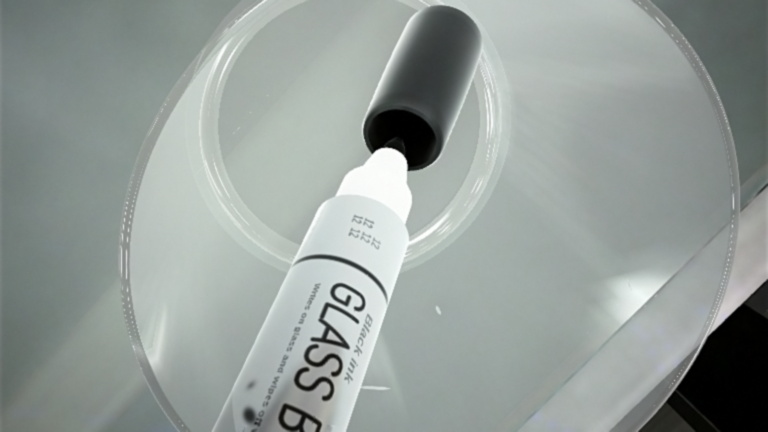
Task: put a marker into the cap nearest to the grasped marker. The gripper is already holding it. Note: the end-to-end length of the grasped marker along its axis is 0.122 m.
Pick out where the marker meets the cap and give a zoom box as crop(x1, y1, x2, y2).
crop(310, 40, 520, 250)
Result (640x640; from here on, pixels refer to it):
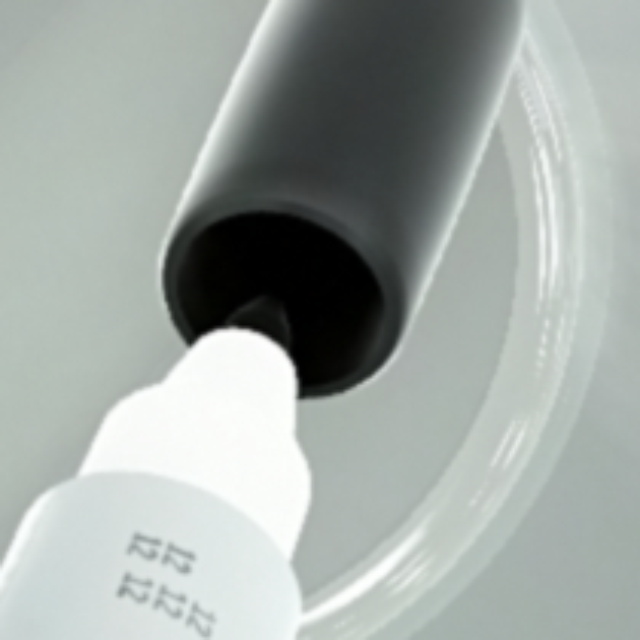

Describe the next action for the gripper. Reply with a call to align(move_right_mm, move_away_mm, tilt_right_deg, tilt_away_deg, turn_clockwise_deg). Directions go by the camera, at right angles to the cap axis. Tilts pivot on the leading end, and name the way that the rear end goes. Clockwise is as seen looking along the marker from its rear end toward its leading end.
align(0.5, 1.8, -1, -1, 0)

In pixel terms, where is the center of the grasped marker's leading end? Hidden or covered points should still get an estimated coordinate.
(270, 304)

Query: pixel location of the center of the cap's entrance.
(279, 302)

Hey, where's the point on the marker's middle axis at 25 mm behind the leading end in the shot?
(153, 592)

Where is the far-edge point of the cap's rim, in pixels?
(248, 376)

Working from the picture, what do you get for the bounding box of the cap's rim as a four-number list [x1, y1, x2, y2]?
[176, 211, 385, 387]

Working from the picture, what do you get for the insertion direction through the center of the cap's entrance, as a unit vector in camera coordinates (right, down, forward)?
[0.27, -0.66, 0.70]

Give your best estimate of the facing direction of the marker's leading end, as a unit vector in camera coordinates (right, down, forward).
[0.26, -0.68, 0.69]

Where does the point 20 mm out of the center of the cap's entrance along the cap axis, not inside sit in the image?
(190, 513)

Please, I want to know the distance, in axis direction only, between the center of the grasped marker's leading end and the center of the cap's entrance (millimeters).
2.8 mm
